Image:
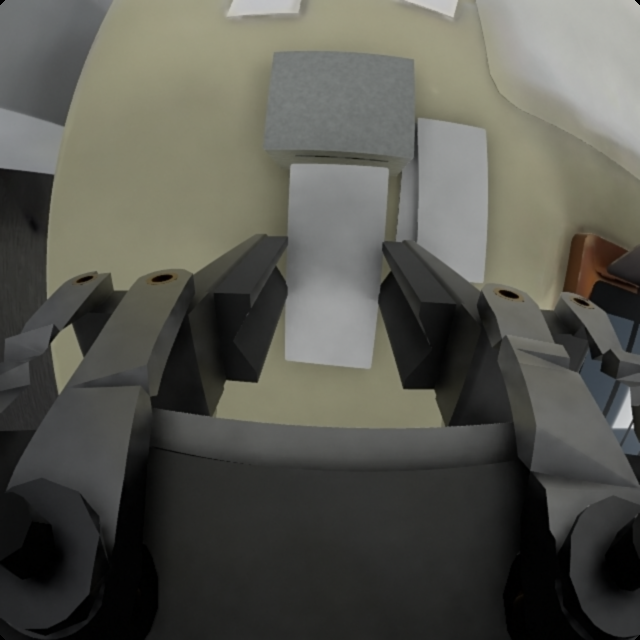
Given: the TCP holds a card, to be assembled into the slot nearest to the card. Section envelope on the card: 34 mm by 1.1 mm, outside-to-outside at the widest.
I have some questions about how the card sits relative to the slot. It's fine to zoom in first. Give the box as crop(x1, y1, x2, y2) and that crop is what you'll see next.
crop(180, 110, 500, 430)
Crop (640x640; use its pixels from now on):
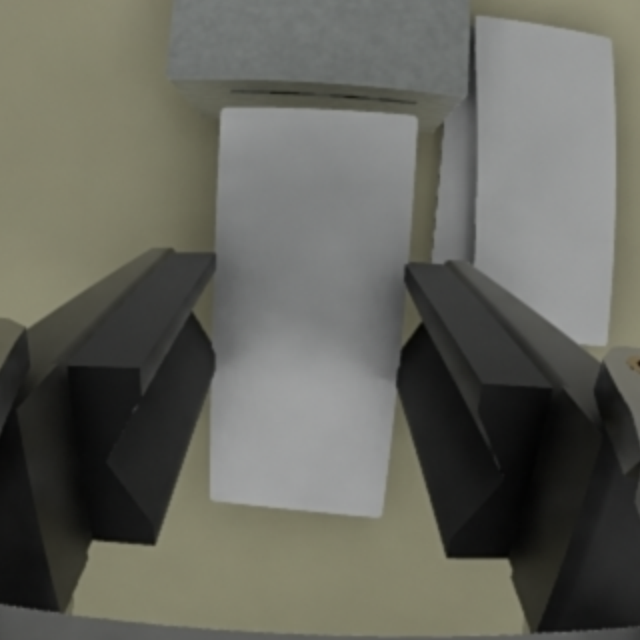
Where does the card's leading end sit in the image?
(318, 109)
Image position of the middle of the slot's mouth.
(323, 95)
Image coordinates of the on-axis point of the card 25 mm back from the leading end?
(311, 250)
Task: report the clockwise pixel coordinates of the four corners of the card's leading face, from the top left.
(221, 107), (417, 115), (417, 116), (222, 108)
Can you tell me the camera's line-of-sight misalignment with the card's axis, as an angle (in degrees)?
79
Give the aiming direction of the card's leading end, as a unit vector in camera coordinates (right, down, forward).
[0.05, -0.95, -0.31]
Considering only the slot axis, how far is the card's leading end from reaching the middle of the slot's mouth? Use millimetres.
5 mm
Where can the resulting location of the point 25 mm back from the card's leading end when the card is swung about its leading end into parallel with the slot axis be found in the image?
(309, 250)
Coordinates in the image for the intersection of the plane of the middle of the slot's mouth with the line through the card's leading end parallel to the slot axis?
(320, 84)
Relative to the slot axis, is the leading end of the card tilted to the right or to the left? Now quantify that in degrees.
0°
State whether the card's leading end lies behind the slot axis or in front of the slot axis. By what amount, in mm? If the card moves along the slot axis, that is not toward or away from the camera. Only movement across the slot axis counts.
7 mm in front
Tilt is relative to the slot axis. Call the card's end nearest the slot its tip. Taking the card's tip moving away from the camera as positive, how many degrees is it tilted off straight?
-3°
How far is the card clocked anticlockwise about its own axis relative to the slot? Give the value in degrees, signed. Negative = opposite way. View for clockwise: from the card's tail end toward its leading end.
4
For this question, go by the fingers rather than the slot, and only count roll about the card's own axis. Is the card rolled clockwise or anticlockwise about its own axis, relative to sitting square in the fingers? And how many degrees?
6° anticlockwise
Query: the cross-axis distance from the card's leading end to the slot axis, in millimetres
7
